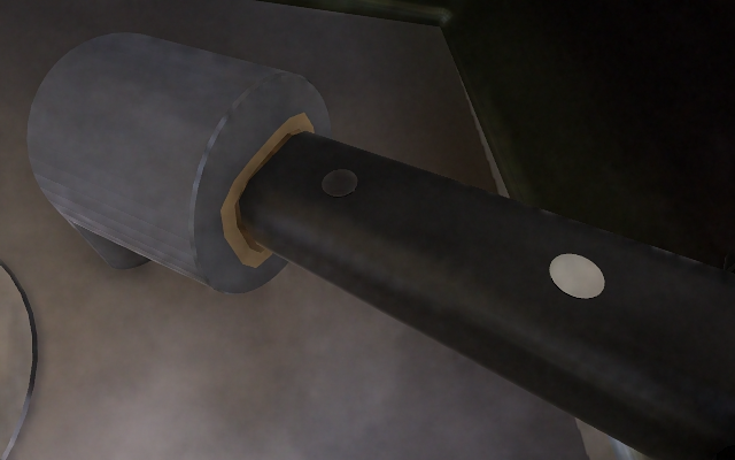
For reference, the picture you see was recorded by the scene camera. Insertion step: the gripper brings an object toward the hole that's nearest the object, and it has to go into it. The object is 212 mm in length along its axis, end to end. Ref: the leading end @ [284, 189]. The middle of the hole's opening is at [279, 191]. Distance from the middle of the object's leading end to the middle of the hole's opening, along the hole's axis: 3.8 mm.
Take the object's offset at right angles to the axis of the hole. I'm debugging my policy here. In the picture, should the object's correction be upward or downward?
Downward
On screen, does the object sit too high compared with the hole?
Yes
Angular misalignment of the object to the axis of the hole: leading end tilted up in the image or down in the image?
Up
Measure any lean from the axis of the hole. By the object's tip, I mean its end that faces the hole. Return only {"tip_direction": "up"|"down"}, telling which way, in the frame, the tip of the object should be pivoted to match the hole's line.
{"tip_direction": "down"}
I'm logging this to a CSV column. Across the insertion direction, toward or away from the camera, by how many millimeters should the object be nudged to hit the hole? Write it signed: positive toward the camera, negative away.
-4.6
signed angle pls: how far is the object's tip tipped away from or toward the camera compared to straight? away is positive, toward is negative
+9°
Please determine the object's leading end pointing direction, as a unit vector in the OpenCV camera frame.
[-0.84, -0.36, 0.40]
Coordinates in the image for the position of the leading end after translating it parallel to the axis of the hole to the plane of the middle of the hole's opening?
[270, 184]
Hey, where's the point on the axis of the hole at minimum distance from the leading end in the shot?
[292, 196]
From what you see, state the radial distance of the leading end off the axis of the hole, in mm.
4.6 mm
